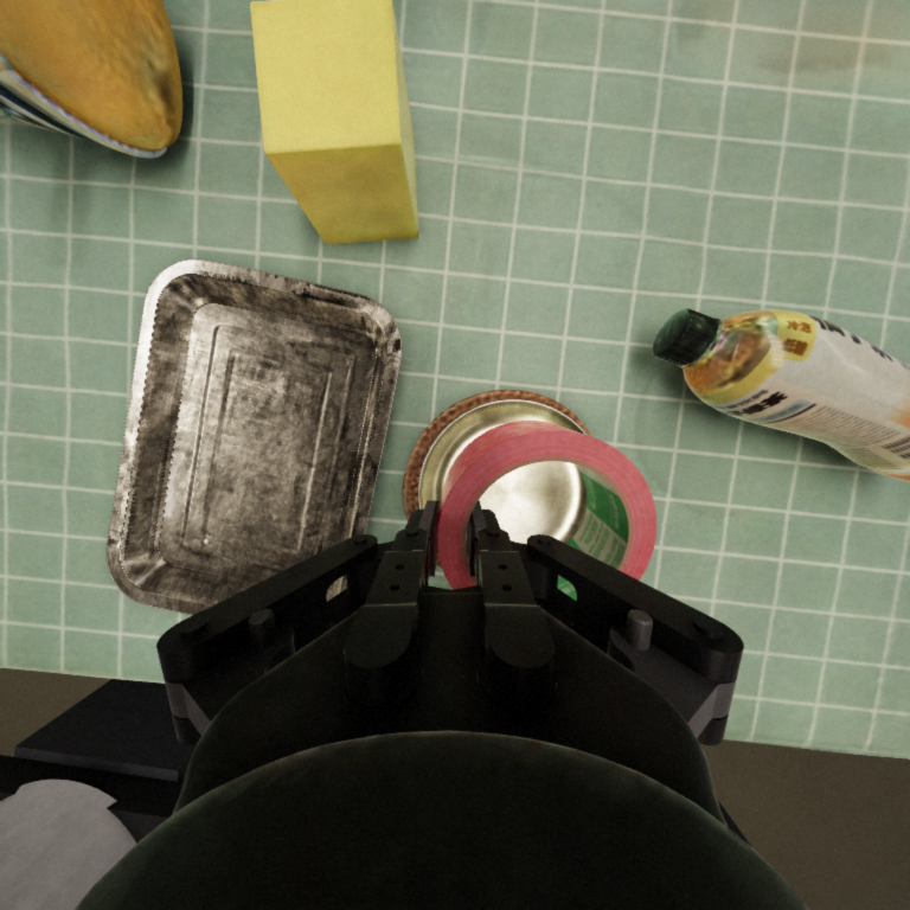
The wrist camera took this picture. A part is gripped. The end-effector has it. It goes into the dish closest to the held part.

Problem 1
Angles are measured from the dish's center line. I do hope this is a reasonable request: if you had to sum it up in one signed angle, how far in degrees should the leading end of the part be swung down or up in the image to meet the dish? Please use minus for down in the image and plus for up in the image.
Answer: -10°

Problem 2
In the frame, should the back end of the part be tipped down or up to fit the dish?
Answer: up

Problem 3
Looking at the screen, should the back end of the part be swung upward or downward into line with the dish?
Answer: upward
